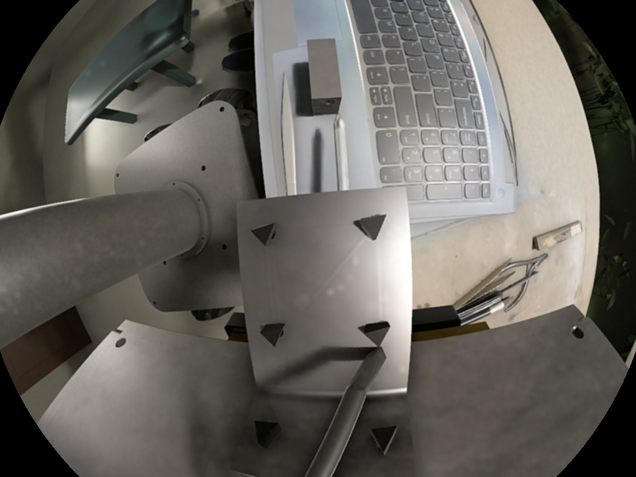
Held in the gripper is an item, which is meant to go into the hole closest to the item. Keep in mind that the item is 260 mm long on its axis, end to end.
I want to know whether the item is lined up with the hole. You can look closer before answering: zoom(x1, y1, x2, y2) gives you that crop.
zoom(270, 50, 370, 150)
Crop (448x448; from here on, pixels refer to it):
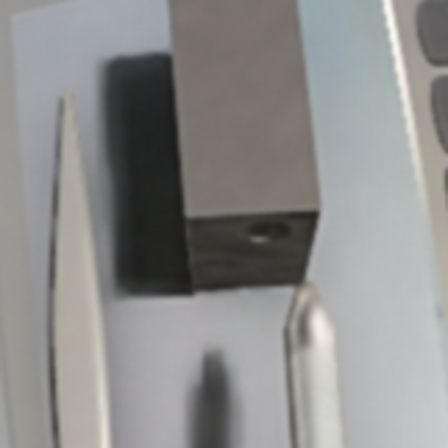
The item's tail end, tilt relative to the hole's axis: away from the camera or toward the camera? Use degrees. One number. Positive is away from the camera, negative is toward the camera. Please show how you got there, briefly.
If it were straight, the item would be seen about 72° from end-on
It's seen about 61° from end-on
Its tail end leans 72 - 61 = 11° toward the camera, so its leading end points away from the camera
Answer: -11
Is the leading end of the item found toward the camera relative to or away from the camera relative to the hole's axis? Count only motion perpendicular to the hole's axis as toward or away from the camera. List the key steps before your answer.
Leading end at (305, 280), hole at (266, 231)
Gap along the axis ≈ 11.8 mm
Pushed straight in, it lands at (298, 209)
Its miss has a component of 19.6 px toward the camera
Scale that way ≈ 2.25 px/mm
Offset = 19.6 / 2.25 = 8.7 mm
Answer: Toward
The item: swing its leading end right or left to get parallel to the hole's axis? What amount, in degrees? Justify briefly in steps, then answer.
Leading end at (305, 280)
20 mm back along its center line: (314, 399)
If it were straight, that would be at (316, 406)
The difference has a component of 1.3 px left
At about 6.92 px/mm, that's 1.3 / 6.92 = 0.2 mm
Its tail end leans asin(0.2 / 20) = 1° that way, so its leading end points right
Answer: Left, 1 degree
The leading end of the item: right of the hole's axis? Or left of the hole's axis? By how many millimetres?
Right, 5.2 mm
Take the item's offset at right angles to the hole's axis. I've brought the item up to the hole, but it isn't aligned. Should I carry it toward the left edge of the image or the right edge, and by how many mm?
The left edge, 5.2 mm
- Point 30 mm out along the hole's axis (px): (281, 408)
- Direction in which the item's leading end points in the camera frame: [-0.04, -1.00, -0.02]
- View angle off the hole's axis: 69 degrees
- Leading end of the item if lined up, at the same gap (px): (272, 299)
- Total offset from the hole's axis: 10.2 mm
